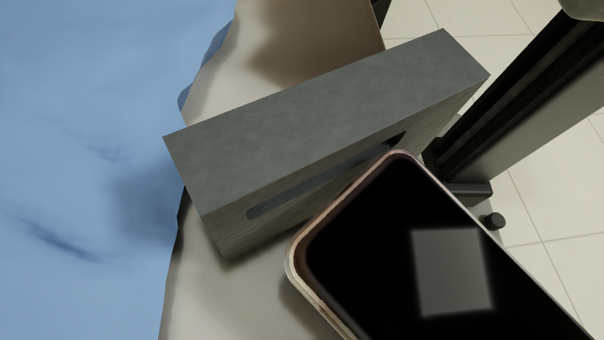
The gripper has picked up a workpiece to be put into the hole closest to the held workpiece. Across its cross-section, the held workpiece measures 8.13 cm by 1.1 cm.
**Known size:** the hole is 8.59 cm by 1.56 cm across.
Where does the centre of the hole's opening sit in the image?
[331, 173]
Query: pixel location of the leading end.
[338, 193]
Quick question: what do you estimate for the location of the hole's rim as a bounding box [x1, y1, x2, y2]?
[245, 131, 404, 219]
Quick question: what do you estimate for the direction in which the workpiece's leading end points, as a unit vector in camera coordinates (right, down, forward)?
[-0.68, -0.72, 0.14]
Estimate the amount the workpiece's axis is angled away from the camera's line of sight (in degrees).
90 degrees
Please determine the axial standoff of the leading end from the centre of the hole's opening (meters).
0.010 m
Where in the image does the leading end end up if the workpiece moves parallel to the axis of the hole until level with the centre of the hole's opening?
[326, 175]
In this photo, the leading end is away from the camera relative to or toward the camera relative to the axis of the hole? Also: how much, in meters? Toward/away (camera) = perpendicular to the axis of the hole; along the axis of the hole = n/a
Toward, 0.002 m
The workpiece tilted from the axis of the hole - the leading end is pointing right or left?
Left
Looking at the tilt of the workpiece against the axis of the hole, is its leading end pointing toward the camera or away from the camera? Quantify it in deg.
Toward, 12 degrees
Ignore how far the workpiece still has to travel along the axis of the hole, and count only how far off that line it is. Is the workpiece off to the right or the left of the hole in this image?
The left
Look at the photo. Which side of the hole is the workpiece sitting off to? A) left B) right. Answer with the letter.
A
